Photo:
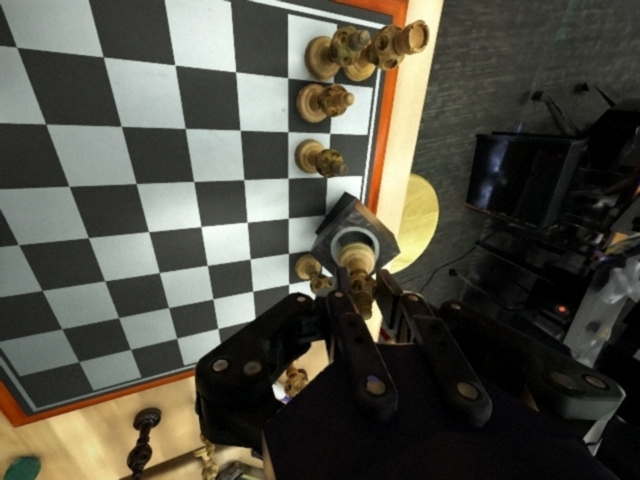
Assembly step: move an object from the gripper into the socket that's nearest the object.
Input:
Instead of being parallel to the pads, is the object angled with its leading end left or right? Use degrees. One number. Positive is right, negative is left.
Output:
1

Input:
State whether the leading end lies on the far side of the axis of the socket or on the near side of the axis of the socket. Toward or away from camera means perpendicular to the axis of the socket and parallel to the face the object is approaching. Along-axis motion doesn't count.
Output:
far side

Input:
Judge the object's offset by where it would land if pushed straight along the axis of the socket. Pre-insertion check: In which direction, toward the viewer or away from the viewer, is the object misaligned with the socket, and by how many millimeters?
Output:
Away from the viewer, 4.1 mm

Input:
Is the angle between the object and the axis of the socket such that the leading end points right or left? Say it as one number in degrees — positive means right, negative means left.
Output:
-7

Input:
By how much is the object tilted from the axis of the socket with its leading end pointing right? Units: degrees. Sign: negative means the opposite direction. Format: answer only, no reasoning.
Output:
-7

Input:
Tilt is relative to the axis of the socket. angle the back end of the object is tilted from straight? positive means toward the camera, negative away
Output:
-5°

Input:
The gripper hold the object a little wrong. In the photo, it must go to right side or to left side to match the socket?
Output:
Left side

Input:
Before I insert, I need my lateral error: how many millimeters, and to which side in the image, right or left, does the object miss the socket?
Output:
1.3 mm, right
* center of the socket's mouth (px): x=354, y=249
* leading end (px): x=355, y=257
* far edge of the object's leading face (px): x=354, y=272
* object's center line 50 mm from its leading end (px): x=363, y=295
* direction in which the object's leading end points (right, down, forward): [0.04, -0.41, 0.91]
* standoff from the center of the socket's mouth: 6.2 mm
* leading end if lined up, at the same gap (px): x=354, y=252
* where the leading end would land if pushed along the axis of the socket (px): x=356, y=254
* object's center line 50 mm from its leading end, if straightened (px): x=353, y=289
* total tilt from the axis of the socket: 8 deg
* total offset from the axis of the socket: 4.3 mm
